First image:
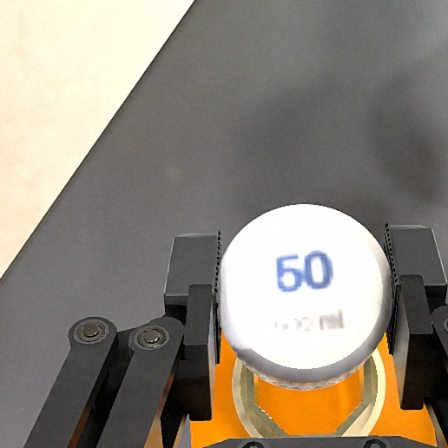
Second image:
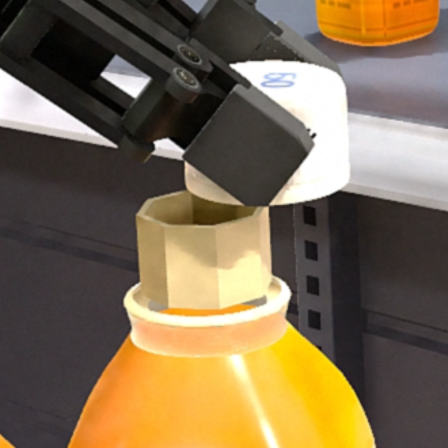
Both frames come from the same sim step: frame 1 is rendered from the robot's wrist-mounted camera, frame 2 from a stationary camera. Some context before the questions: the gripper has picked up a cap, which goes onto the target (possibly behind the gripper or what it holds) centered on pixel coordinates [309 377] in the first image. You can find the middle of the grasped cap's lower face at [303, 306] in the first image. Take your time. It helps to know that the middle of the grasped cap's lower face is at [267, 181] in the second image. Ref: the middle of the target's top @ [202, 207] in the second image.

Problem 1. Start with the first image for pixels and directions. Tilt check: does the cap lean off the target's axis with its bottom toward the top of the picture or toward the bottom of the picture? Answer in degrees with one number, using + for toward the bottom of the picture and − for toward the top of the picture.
0
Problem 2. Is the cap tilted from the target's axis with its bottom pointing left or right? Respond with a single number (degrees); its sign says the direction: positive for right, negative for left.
-1
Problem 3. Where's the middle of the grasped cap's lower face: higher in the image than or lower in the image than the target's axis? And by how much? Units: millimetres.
higher, 13.3 mm
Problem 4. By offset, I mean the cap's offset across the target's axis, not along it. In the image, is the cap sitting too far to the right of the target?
No
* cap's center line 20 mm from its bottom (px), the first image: [304, 289]
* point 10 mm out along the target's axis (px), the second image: [199, 159]
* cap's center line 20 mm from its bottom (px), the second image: [263, 83]
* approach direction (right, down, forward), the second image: [0.05, 0.95, 0.30]
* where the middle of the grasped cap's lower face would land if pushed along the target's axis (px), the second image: [268, 207]
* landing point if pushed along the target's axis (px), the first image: [303, 310]
